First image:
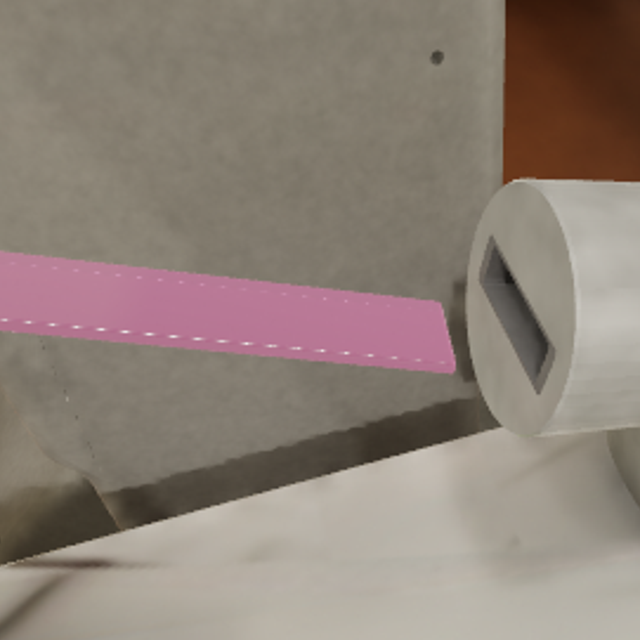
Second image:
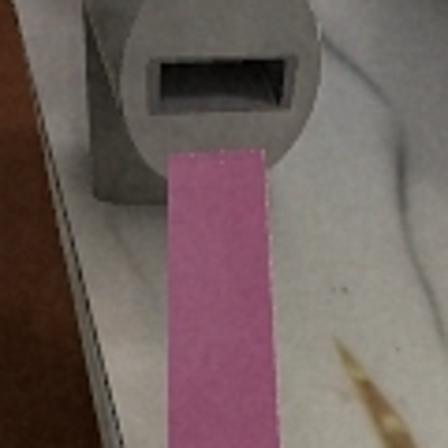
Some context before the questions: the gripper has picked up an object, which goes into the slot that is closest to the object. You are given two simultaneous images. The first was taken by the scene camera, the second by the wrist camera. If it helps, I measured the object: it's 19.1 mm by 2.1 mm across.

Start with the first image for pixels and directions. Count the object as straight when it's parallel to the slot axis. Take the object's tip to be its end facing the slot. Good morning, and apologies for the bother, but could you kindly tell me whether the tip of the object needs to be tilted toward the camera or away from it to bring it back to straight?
Away
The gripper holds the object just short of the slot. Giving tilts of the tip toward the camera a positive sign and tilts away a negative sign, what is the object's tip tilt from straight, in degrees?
+11°
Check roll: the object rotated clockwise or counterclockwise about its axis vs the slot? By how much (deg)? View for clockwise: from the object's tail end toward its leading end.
Counterclockwise, 8 degrees
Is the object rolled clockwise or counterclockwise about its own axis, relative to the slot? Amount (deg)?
Counterclockwise, 8 degrees
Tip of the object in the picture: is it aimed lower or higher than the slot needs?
lower
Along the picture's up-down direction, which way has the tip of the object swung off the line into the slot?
Downward
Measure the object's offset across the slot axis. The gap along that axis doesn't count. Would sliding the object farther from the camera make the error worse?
Yes
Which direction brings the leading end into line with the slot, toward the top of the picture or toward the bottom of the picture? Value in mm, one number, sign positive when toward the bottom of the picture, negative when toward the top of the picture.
-3.4
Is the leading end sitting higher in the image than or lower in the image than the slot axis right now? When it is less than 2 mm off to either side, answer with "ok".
Lower
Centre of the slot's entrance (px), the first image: [514, 312]
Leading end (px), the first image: [448, 336]
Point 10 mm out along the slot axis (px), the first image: [457, 314]
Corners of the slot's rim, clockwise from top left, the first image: [494, 244], [550, 346], [534, 384], [482, 283]
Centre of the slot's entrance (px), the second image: [222, 85]
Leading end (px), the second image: [216, 156]
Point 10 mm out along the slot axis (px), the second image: [235, 118]
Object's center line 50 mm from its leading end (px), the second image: [221, 345]
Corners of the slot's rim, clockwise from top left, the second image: [159, 62], [286, 59], [280, 106], [158, 110]
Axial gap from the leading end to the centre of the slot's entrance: 8.9 mm
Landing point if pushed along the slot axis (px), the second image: [205, 126]
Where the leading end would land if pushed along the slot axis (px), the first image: [496, 334]
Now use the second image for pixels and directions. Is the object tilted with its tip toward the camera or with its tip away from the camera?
It's tilted 5° with its tip away from the camera.
